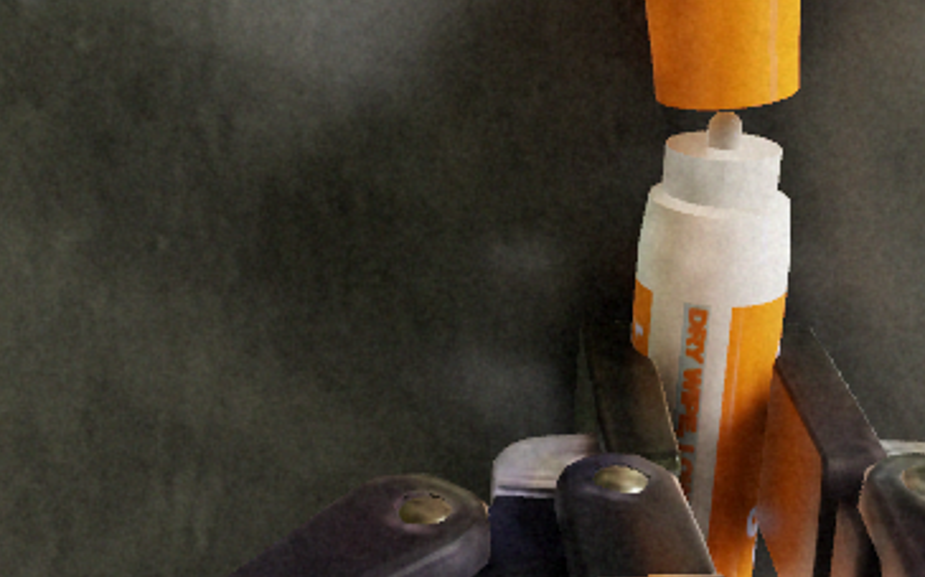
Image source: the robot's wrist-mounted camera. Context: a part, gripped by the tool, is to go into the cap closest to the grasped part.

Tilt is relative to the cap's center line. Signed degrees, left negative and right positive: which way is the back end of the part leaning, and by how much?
-7.6°

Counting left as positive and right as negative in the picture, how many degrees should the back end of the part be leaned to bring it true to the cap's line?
-7.6°

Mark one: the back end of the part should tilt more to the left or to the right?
right
